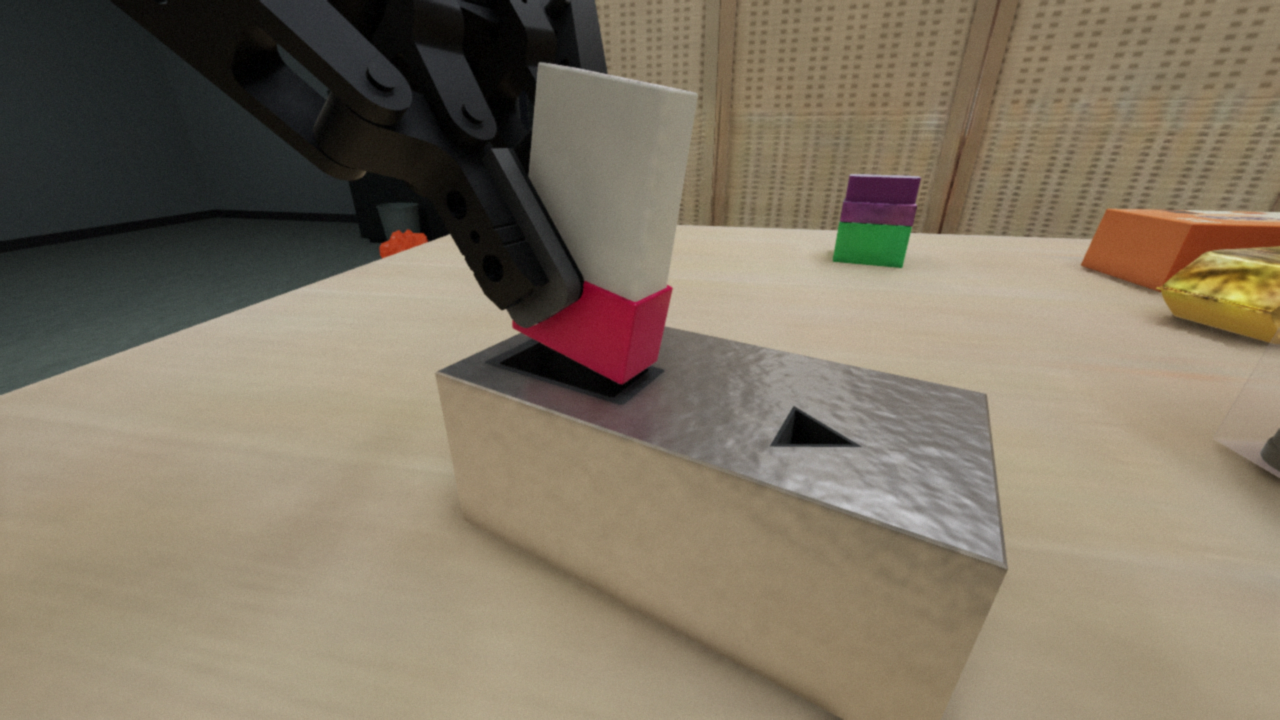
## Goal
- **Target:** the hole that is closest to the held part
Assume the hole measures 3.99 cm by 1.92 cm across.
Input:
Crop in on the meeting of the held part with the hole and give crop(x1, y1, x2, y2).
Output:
crop(340, 80, 800, 540)
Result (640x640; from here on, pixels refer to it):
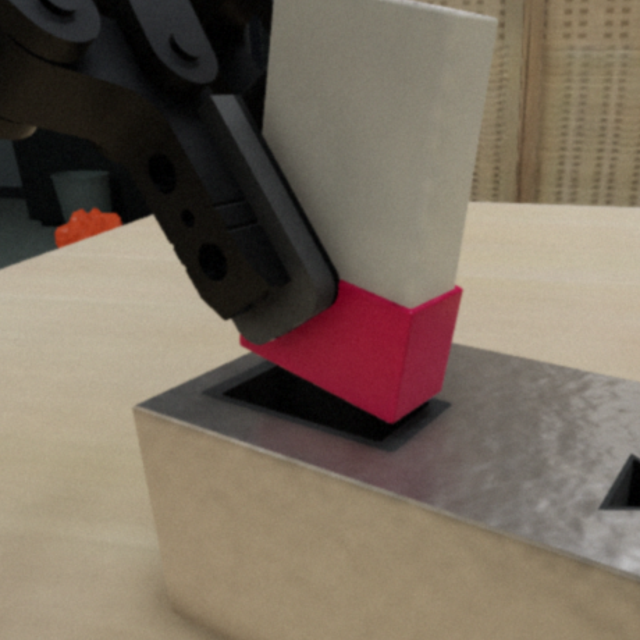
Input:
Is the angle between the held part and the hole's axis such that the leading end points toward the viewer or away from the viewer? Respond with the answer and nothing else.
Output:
away
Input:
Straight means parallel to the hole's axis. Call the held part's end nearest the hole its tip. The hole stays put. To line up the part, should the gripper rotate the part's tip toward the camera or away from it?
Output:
Rotate the tip 7° toward the camera.
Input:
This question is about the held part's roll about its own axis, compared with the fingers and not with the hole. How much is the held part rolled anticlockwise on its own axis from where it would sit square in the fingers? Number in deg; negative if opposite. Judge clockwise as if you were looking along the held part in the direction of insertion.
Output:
-2
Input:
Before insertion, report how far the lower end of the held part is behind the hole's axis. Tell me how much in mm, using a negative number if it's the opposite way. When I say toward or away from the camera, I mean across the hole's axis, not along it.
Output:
-2
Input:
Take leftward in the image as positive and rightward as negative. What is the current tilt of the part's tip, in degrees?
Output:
8°
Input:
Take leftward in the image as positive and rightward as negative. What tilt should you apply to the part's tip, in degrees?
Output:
-8°
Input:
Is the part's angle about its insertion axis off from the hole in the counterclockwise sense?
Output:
No.
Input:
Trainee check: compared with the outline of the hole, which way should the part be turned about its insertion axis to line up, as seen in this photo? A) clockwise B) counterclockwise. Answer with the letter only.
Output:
B
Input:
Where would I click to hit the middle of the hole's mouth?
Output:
[324, 398]
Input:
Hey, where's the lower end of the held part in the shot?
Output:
[339, 367]
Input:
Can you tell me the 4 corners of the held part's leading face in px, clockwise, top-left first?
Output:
[237, 345], [297, 320], [443, 390], [391, 425]
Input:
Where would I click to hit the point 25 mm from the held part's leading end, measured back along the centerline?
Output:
[354, 248]
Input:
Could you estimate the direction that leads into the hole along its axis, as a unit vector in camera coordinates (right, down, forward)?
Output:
[0.00, 0.91, 0.42]
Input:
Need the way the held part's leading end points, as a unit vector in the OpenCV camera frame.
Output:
[-0.16, 0.85, 0.51]
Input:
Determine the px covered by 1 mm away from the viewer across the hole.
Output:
2.1
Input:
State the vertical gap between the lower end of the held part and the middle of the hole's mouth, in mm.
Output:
8 mm
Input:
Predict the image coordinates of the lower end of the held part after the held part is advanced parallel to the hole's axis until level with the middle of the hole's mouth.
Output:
[341, 402]
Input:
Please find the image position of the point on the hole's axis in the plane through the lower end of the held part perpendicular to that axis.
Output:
[322, 363]
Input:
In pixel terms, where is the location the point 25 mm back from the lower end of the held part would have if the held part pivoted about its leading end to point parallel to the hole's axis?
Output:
[333, 242]
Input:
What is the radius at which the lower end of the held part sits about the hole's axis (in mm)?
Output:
4 mm
